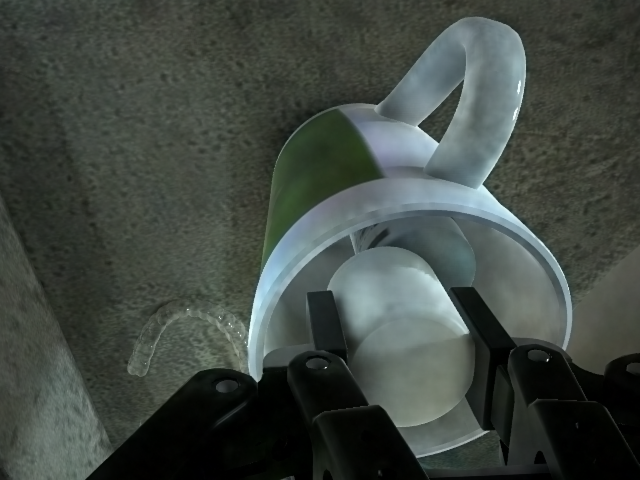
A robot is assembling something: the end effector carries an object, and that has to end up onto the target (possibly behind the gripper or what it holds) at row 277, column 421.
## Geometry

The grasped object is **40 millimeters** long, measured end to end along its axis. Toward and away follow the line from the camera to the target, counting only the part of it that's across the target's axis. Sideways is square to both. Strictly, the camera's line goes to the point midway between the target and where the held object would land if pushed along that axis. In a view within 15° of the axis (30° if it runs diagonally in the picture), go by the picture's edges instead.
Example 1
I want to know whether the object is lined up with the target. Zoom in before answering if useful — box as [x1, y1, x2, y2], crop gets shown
[180, 140, 470, 430]
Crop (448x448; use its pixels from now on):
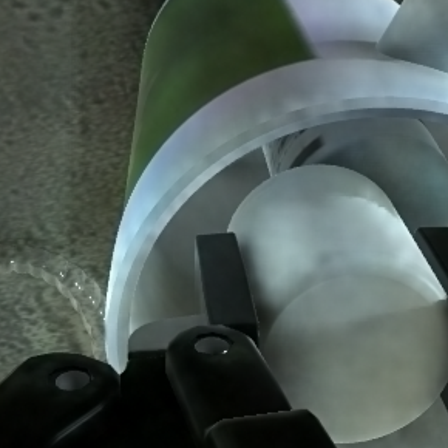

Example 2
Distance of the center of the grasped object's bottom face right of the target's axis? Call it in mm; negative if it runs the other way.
-13.3

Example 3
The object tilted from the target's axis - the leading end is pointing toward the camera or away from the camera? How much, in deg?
11° away

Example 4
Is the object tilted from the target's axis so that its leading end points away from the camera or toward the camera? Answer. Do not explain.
Away
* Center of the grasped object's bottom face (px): (312, 246)
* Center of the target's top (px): (372, 212)
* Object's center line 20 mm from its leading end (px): (330, 295)
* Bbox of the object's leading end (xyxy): [223, 164, 400, 324]
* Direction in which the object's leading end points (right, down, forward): [-0.06, -0.33, 0.94]
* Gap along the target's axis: 4.8 mm
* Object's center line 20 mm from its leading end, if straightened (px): (334, 314)
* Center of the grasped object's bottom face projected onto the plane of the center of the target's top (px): (307, 232)
